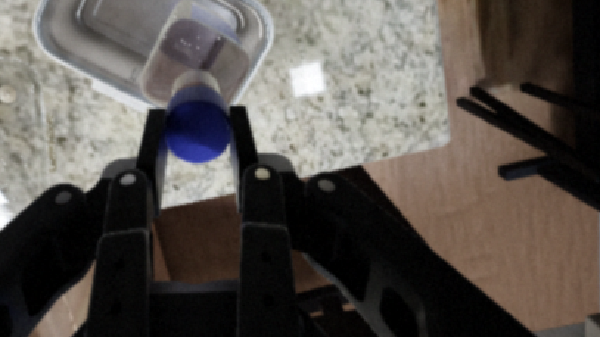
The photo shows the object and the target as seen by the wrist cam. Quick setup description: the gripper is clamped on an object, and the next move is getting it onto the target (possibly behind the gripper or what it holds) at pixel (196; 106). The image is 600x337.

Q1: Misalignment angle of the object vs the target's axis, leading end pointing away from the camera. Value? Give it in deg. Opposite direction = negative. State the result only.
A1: 0
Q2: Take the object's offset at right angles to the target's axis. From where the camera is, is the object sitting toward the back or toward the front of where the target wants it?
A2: back
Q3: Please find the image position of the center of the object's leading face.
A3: (197, 116)
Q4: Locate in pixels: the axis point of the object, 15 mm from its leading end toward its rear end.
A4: (197, 131)
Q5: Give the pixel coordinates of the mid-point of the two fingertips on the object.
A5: (197, 127)
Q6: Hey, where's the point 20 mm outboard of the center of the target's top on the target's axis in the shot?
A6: (197, 125)
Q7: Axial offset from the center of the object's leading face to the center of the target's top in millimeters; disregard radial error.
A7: 6.6 mm
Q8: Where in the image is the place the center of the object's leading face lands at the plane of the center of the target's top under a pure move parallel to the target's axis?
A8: (197, 110)
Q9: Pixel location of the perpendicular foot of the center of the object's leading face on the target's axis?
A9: (196, 112)
